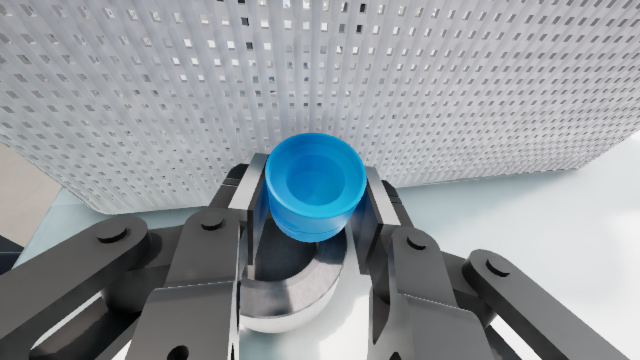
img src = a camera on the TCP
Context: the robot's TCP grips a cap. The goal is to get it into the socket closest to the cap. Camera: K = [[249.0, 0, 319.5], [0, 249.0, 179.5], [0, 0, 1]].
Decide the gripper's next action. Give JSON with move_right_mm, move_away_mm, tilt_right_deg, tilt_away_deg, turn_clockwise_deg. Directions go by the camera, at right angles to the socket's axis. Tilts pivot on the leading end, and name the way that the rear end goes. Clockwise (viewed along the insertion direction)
{"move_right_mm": -14.7, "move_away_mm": -11.9, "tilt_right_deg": -2, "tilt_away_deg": 7, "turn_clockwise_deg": 0}
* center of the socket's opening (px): [274, 236]
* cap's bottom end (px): [311, 204]
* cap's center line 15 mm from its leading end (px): [314, 185]
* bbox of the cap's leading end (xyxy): [270, 171, 349, 243]
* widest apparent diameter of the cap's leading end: 80 px
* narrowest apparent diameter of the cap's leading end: 72 px
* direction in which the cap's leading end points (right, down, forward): [-0.12, 0.54, 0.84]
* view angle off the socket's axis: 27 deg
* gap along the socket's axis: 3.2 mm
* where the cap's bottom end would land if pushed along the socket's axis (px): [310, 208]
